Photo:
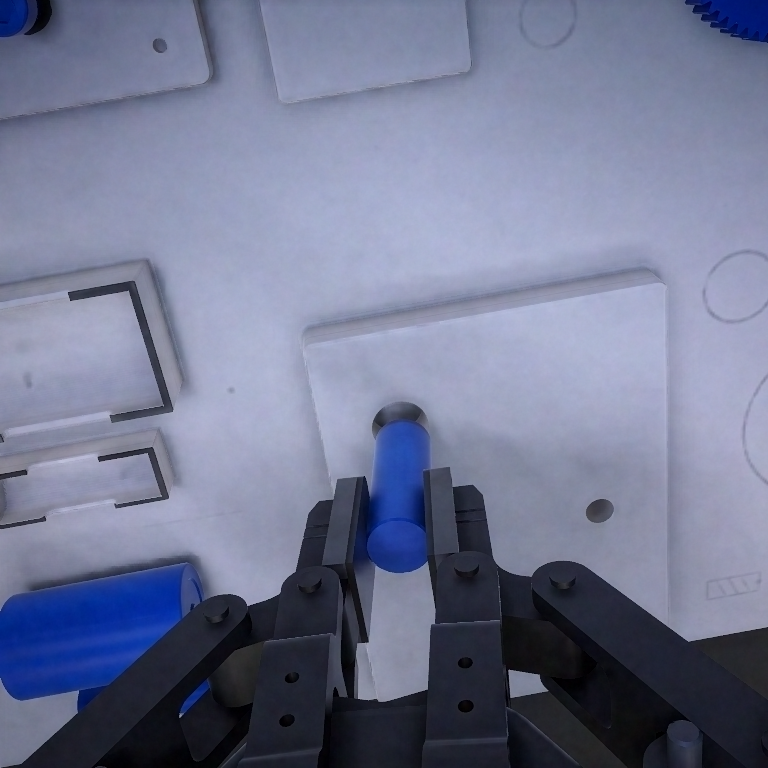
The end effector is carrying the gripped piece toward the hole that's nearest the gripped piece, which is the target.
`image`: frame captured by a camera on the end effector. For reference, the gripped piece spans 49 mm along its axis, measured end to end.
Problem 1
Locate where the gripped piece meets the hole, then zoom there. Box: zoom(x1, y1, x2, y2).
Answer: zoom(320, 350, 510, 540)
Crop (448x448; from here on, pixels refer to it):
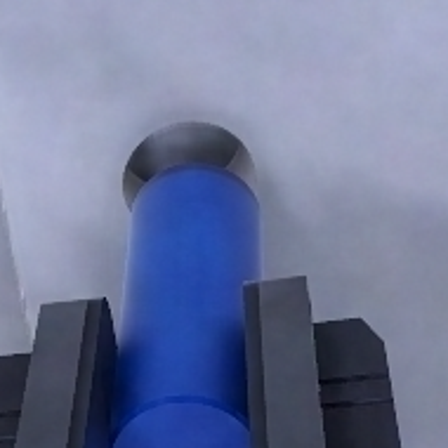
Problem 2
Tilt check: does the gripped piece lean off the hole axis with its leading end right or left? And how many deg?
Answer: right, 7°
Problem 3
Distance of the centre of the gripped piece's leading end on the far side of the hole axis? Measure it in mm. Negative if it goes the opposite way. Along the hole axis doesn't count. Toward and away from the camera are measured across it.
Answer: 0.1
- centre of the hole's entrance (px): (189, 182)
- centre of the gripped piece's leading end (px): (196, 219)
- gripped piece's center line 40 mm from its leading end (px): (189, 409)
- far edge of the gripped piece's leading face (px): (208, 274)
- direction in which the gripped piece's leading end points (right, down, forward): [0.04, -0.43, 0.90]
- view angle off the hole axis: 29°
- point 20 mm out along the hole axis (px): (207, 262)
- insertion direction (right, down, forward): [-0.09, -0.43, 0.90]
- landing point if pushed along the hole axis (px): (188, 183)
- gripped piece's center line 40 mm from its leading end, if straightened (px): (237, 407)
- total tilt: 7°
